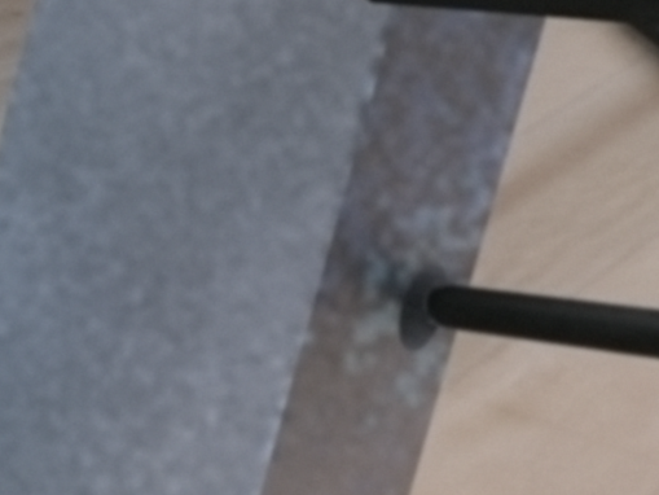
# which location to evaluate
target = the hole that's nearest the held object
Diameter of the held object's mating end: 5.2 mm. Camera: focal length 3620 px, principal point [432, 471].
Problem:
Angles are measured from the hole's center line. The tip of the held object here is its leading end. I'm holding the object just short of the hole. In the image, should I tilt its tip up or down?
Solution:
Up

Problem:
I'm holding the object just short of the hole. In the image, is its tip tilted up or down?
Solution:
Down

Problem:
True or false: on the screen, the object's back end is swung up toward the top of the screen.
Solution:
True
